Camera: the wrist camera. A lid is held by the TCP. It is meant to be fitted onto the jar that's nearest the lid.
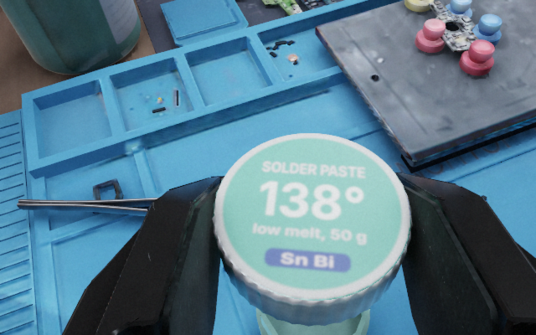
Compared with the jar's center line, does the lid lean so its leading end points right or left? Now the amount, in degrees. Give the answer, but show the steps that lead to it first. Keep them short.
Leading end at [309, 236]
10 mm back along its center line: [310, 211]
If it were straight, that would be at [310, 212]
The difference has a component of 0.2 px left
At about 5.2 px/mm, that's 0.2 / 5.2 = 0.0 mm
Its top leans asin(0.0 / 10) = 0° that way
Answer: 0°
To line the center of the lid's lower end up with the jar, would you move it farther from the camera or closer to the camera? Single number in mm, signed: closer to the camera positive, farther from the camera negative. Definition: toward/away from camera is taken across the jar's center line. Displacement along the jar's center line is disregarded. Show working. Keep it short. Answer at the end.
Leading end at [309, 236], jar at [313, 297]
Gap along the axis ≈ 42.1 mm
Pushed straight on, it lands at [304, 302]
Its miss has a component of 5.9 px closer to the camera
Scale that way ≈ 3.4 px/mm
Offset = 5.9 / 3.4 = 1.7 mm
Answer: -1.7
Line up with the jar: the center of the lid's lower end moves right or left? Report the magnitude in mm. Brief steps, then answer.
Leading end at [309, 236], jar at [313, 297]
Gap along the axis ≈ 42.1 mm
Pushed straight on, it lands at [304, 302]
Its miss has a component of 8.2 px left
Scale that way ≈ 3.49 px/mm
Offset = 8.2 / 3.49 = 2.3 mm
Answer: right, 2.3 mm
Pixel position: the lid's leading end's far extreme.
[315, 165]
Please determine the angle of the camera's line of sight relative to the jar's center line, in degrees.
19°
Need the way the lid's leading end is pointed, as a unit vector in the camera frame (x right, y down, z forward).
[0.04, 0.61, 0.79]
